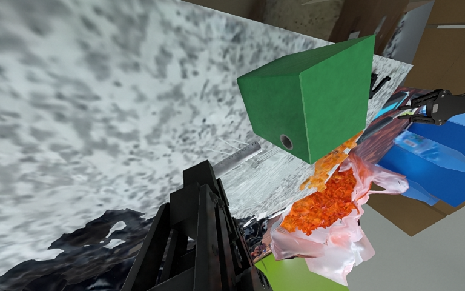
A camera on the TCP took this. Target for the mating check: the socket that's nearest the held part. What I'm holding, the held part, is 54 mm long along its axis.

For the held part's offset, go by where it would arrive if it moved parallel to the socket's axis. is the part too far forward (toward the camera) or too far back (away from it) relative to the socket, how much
too far back, 6 mm
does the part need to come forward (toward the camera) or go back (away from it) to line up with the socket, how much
forward, 6 mm
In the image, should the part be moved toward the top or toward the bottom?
Bottom
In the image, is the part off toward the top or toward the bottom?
Top
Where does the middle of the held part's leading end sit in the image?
(257, 146)
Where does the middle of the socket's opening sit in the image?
(286, 142)
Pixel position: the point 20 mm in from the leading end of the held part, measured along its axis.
(231, 162)
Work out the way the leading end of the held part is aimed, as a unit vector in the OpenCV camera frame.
[0.85, -0.49, 0.19]
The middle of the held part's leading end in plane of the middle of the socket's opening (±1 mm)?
no
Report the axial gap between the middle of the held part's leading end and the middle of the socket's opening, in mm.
15
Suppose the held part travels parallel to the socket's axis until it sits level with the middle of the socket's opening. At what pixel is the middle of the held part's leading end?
(276, 135)
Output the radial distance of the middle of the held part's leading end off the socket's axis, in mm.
9
